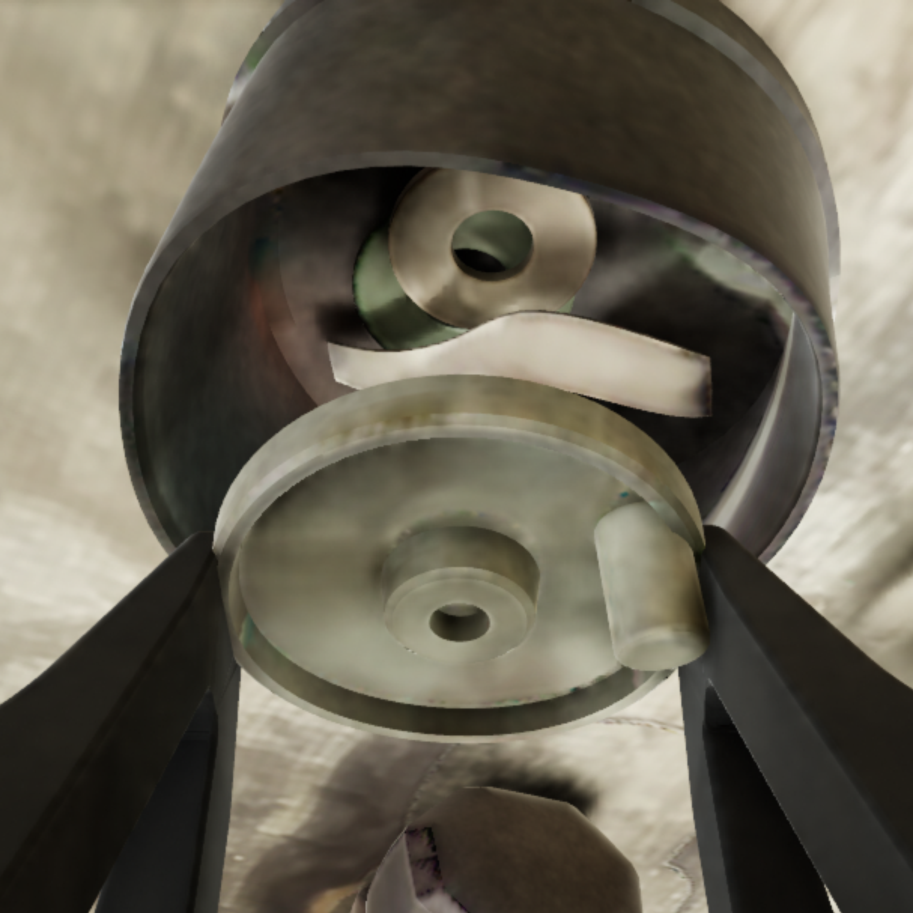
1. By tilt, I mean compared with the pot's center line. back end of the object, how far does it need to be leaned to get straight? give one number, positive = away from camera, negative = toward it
-1.7°
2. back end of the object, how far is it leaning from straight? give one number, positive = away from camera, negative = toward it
+1.7°
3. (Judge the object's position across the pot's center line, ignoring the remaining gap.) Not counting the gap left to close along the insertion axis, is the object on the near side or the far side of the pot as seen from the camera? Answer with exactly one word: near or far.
near
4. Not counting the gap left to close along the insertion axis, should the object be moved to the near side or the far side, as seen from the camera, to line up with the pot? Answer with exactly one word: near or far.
far
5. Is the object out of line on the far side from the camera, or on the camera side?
On the camera side, 2.9 mm.
